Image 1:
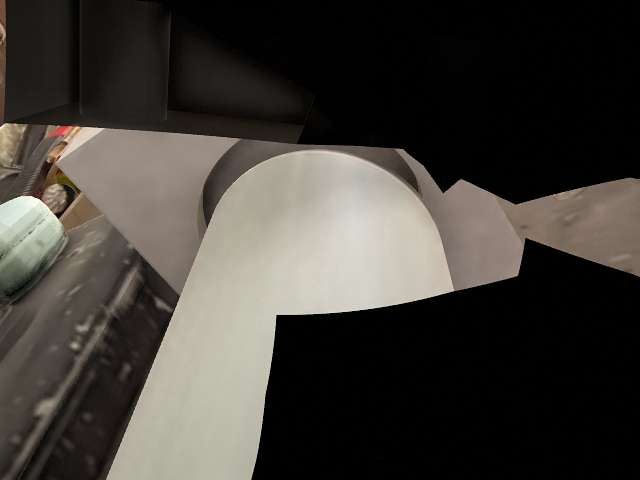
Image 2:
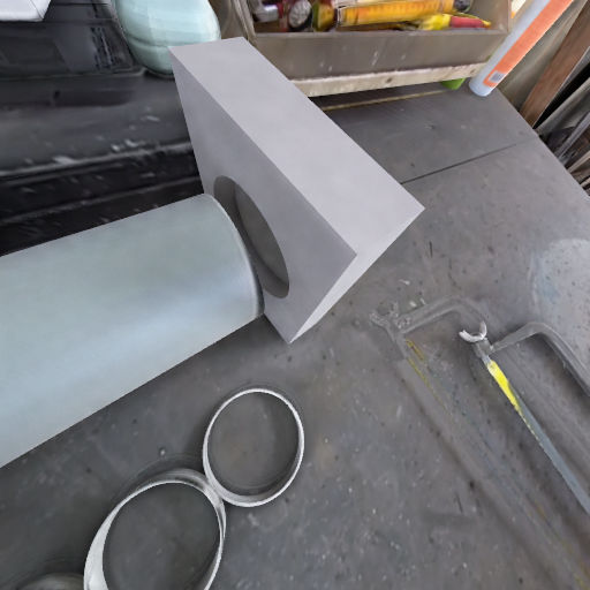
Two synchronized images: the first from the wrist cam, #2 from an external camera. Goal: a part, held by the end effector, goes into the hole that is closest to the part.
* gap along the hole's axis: 12 mm

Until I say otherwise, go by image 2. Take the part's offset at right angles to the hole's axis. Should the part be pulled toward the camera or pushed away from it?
pulled

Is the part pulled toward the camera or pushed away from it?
pushed
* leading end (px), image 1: (323, 259)
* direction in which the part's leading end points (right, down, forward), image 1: [0.04, -0.48, 0.87]
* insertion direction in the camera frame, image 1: [-0.03, -0.49, 0.87]
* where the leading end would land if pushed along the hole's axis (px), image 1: (322, 240)
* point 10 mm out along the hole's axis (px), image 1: (313, 243)

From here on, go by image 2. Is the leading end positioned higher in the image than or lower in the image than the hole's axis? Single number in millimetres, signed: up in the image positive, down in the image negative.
-3
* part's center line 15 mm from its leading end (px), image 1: (321, 284)
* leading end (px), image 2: (232, 259)
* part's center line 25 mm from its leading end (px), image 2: (191, 277)

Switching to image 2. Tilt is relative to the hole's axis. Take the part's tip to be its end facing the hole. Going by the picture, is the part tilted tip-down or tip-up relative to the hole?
tip-down

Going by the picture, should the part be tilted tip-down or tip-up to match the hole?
tip-up

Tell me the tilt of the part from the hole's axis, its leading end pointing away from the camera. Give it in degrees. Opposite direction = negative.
1

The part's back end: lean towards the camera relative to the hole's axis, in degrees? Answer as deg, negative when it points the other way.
1
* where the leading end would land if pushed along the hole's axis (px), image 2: (249, 250)
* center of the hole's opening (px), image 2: (249, 244)
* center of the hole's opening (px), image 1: (312, 228)
